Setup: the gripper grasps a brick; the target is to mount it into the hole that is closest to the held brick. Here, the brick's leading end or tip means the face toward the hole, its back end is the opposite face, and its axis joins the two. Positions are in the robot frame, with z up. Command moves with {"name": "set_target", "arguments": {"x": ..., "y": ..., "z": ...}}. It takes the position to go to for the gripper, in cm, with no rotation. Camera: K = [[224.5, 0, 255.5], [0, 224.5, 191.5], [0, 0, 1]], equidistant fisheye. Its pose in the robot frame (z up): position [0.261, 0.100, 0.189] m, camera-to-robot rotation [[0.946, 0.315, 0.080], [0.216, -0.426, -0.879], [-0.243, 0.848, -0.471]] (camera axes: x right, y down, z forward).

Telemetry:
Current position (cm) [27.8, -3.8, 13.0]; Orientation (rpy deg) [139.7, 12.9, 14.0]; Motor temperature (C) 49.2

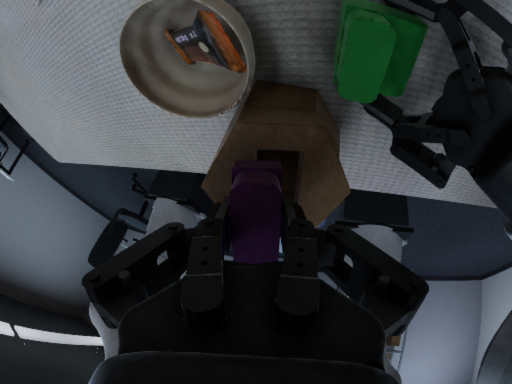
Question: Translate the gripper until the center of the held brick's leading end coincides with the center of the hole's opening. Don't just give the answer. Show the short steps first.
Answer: Now at [27.8, -3.8, 13.0]
Move by [1.3, -0.4, -1.8]
x: 27.8 + 1.3 = 29.1
y: -3.8 - 0.4 = -4.2
z: 13.0 - 1.8 = 11.2
So: {"name": "set_target", "arguments": {"x": 29.1, "y": -4.2, "z": 11.2}}
